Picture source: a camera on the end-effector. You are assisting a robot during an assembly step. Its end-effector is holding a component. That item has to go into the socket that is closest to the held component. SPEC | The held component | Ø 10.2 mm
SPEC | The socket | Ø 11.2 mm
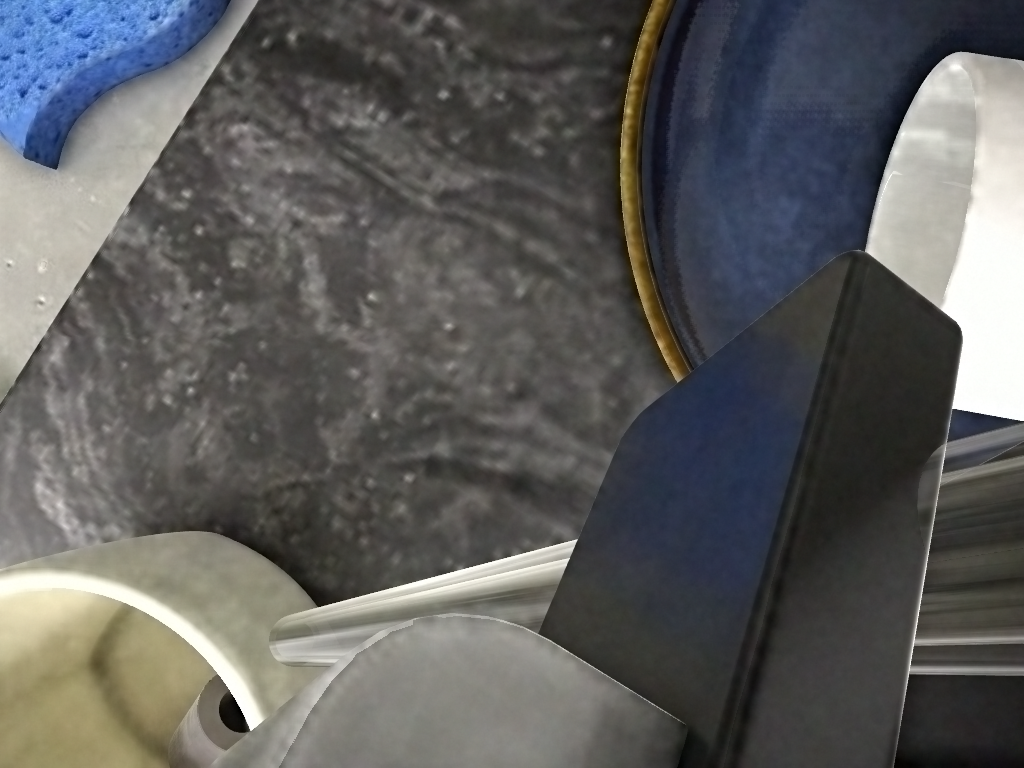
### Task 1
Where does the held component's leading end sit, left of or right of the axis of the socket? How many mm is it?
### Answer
2 mm left
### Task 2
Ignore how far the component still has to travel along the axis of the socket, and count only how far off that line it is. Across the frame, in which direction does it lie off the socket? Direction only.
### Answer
left
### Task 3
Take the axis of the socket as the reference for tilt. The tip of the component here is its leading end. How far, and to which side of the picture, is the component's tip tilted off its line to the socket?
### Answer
3.2° to the right
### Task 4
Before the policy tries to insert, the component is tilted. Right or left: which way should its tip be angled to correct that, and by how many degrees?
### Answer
Left, 3.2 degrees
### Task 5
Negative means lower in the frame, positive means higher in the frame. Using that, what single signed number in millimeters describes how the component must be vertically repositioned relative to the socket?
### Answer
+4 mm
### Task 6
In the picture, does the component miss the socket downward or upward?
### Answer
It misses downward in the picture.
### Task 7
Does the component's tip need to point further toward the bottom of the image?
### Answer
Yes
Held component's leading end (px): [294, 640]
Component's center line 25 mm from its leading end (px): [316, 637]
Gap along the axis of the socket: 60 mm
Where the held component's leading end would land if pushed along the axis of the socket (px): [230, 722]
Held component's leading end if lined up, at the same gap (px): [308, 625]
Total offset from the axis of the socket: 4 mm
